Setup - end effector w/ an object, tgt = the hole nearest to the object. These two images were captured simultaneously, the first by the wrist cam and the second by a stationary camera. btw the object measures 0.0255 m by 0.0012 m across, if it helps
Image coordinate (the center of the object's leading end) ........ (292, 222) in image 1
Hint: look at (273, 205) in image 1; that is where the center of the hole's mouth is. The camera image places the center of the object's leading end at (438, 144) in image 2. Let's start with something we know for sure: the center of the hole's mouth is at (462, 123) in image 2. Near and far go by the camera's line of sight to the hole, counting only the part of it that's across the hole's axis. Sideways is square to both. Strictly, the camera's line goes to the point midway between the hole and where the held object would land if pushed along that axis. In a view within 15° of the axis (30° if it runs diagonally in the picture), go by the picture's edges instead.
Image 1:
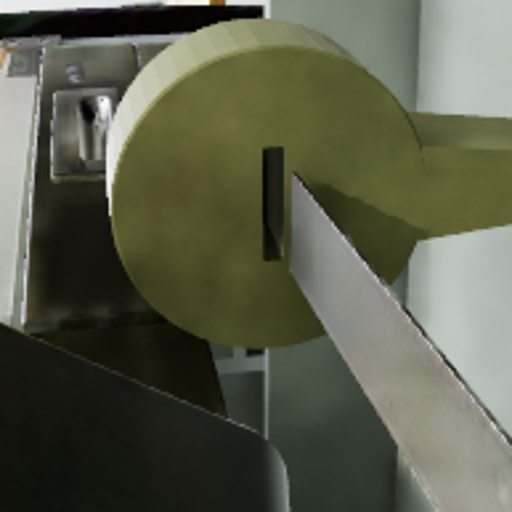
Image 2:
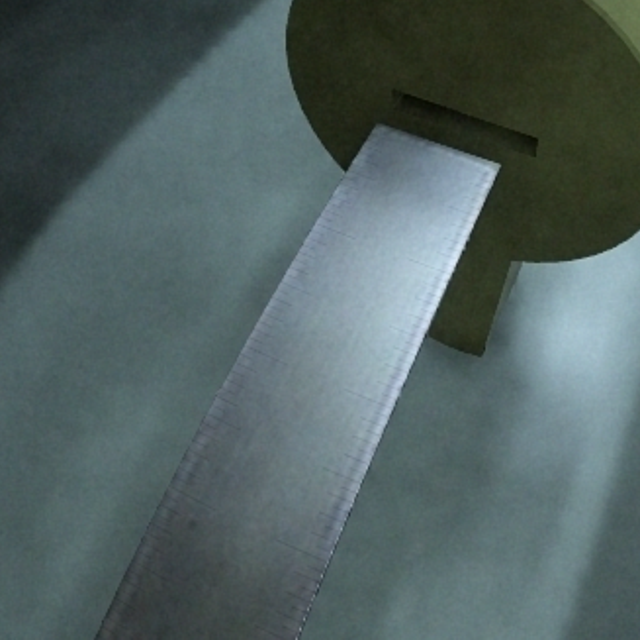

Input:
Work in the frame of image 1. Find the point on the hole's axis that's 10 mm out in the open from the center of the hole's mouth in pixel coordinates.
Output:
(280, 220)

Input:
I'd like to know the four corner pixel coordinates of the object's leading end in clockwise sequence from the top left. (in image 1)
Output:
(291, 171), (296, 171), (293, 270), (289, 271)

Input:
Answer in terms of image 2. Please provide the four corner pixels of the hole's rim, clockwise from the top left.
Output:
(392, 88), (538, 138), (535, 157), (392, 108)

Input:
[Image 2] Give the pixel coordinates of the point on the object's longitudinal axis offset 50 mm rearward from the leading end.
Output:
(318, 373)

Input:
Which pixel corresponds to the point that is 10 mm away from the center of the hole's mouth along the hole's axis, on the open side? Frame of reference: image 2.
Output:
(440, 159)

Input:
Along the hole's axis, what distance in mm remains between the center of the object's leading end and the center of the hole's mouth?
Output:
3.4 mm

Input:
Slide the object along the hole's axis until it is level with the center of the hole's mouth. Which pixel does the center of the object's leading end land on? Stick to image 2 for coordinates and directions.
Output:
(445, 133)

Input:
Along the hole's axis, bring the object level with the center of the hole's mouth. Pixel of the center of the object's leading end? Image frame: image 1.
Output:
(290, 216)

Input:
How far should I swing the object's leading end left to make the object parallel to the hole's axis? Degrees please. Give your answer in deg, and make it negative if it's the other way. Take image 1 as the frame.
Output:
-3

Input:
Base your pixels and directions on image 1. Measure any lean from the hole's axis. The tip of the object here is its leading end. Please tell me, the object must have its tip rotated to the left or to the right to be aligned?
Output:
To the right.

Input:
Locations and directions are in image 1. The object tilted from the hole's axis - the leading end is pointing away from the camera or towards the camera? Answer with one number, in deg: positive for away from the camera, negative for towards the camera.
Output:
1

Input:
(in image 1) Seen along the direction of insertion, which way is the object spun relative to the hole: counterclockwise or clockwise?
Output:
It's spun clockwise.

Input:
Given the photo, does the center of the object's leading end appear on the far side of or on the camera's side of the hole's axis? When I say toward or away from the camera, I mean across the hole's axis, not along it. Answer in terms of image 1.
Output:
far side

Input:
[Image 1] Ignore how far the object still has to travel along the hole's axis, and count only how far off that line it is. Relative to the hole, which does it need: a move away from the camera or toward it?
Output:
toward
